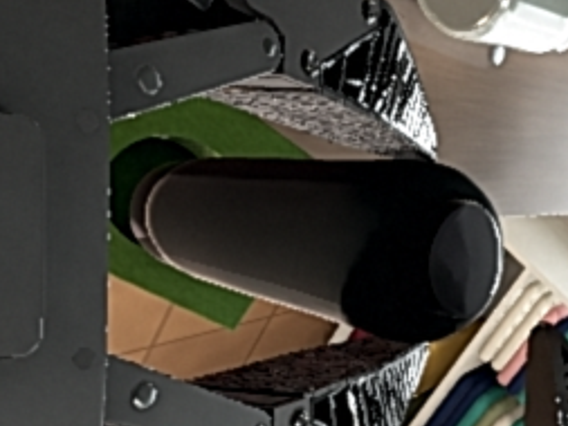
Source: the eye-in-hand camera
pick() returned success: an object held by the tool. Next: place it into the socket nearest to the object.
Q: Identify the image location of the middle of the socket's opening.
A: (175, 195)

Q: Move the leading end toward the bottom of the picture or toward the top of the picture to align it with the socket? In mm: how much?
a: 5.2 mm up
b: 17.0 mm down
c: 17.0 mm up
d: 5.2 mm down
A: a

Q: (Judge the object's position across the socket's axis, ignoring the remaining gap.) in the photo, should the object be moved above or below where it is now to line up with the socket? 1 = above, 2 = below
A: 1

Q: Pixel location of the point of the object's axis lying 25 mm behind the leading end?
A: (230, 220)

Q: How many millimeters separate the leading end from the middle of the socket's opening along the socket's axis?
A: Unclear when looking along the axis: about 16 to 47 mm. A look from the side would settle it.

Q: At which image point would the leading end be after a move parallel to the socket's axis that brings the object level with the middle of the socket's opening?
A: (172, 210)

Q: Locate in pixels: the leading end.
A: (189, 214)

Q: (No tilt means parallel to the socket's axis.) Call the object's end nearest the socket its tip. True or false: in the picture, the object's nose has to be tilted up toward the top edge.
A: False

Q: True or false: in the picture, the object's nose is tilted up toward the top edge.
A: True

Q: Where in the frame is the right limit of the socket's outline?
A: (240, 192)

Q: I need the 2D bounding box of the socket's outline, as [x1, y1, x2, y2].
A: [101, 135, 240, 254]

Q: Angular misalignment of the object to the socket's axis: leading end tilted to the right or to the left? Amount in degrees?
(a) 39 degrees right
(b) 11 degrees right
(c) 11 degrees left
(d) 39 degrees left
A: c

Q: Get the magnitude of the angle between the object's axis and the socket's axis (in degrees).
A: 11
